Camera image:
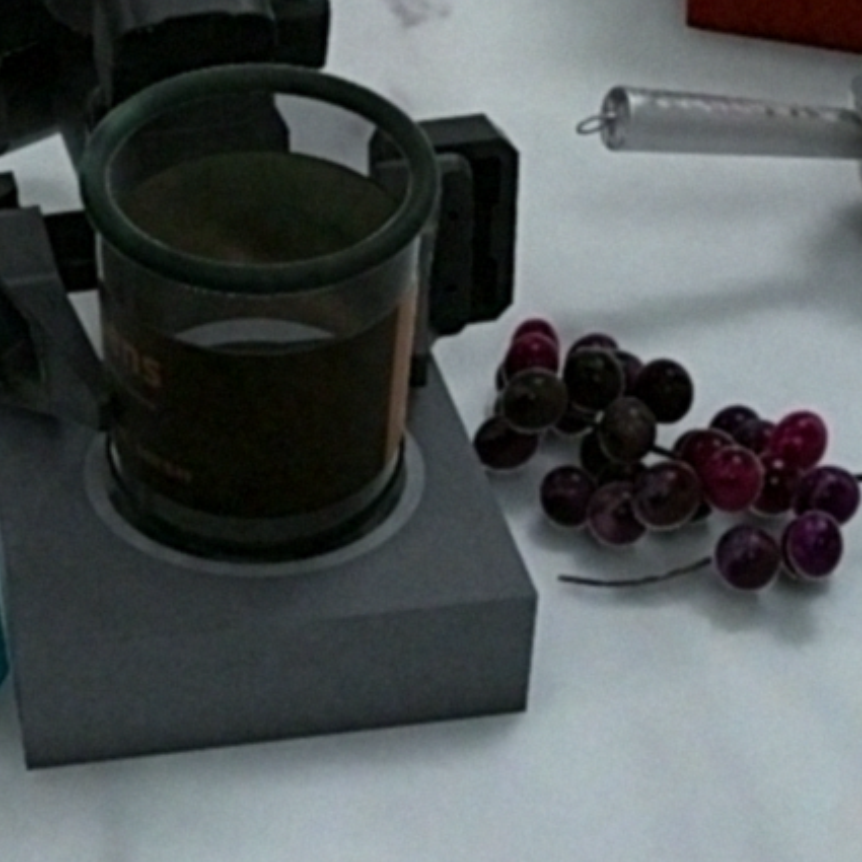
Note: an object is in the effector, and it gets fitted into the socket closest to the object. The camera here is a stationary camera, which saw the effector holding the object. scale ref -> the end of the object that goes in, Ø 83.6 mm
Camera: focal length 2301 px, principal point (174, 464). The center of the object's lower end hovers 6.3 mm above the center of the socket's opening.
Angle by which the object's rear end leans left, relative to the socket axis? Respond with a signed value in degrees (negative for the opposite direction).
-0.1
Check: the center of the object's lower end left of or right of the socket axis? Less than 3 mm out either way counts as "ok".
ok
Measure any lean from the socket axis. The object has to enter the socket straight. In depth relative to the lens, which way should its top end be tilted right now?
Away from the lens
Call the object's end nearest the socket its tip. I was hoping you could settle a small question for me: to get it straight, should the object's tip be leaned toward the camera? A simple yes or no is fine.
Yes
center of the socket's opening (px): (253, 468)
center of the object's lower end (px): (254, 451)
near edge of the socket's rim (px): (253, 564)
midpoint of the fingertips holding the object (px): (268, 397)
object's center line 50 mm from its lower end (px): (256, 315)
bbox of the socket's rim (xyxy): [102, 382, 406, 563]
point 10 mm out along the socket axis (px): (254, 439)
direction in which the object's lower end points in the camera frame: [0.02, 0.72, 0.70]
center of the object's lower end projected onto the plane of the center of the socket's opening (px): (254, 469)
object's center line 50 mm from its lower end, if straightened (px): (256, 301)
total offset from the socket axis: 0.5 mm
